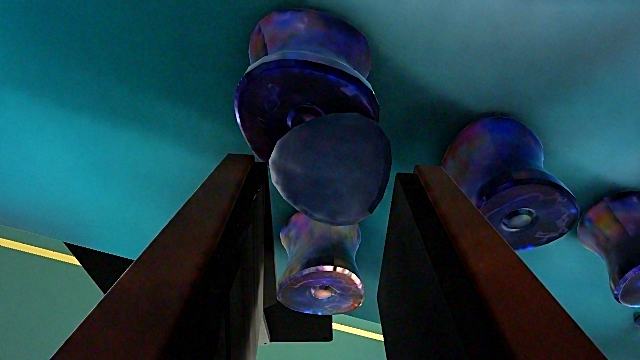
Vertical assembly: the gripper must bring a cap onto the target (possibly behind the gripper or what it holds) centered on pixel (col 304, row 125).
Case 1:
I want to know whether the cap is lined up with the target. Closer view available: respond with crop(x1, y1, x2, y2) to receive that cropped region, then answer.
crop(140, 10, 490, 360)
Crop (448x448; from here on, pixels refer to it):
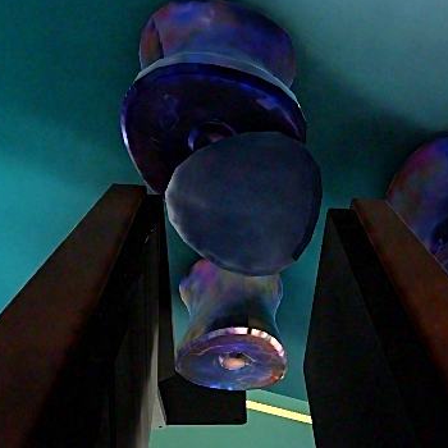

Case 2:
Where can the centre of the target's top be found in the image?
(210, 148)

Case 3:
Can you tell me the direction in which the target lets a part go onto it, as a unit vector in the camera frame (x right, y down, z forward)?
[0.01, -0.69, 0.73]

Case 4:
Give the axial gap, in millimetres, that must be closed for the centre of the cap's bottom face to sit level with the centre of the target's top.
3 mm

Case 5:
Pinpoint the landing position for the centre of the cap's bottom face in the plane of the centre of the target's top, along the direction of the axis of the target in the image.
(246, 186)

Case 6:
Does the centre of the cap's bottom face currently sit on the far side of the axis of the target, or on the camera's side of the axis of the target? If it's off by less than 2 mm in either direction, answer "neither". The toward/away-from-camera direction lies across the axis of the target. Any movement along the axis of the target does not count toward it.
far side

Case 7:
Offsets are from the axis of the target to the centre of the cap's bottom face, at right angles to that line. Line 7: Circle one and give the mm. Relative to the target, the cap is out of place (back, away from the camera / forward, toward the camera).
Back, away from the camera, 6 mm

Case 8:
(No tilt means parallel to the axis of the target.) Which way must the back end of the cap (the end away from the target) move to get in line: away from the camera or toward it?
Away from the camera

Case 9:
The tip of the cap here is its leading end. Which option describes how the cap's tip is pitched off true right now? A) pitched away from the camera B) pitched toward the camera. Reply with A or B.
A
